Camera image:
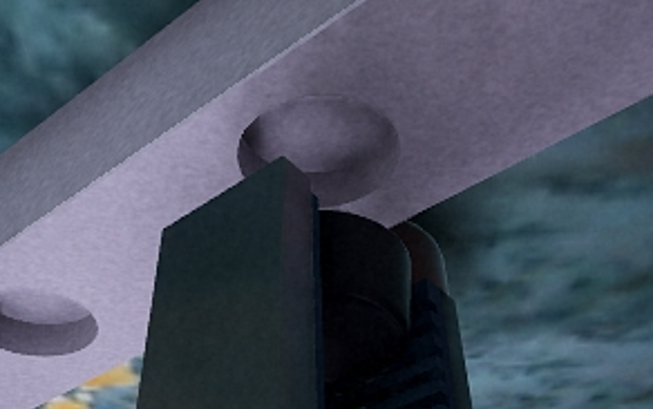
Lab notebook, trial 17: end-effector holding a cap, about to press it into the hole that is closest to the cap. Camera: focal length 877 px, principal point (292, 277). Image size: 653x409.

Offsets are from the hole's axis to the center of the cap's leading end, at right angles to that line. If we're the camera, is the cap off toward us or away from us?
away from us

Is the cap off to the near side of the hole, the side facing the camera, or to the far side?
far

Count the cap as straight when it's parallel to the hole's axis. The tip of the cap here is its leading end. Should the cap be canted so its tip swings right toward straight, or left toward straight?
Left
